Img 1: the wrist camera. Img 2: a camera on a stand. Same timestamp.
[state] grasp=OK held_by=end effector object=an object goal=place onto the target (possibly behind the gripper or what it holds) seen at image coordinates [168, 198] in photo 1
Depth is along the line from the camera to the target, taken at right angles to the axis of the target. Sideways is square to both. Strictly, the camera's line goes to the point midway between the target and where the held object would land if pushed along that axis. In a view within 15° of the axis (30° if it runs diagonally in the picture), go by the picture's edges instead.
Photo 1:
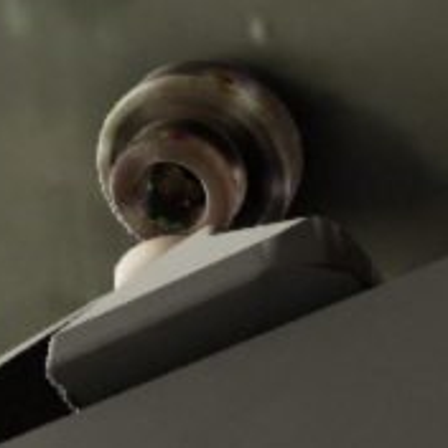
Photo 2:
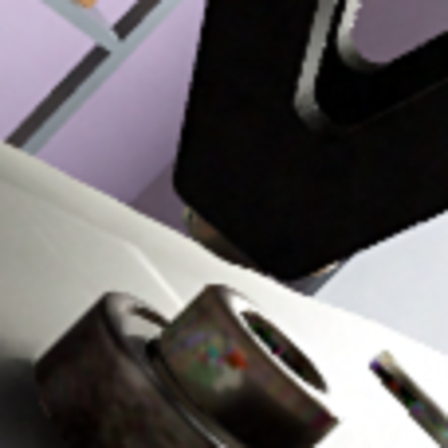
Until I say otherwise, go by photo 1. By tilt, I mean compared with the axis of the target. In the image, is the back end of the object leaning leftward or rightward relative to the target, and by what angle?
Rightward, 30°

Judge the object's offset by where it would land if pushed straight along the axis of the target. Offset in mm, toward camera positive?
-7.0 mm
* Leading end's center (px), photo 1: [168, 271]
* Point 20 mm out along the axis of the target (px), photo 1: [118, 267]
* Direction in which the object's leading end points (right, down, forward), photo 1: [-0.07, -0.73, 0.68]
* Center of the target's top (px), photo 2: [281, 346]
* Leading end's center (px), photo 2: [258, 243]
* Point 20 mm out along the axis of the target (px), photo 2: [427, 203]
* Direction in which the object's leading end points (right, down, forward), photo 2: [-0.31, 0.84, 0.43]
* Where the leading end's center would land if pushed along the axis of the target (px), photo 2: [222, 280]
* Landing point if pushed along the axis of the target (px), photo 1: [180, 253]
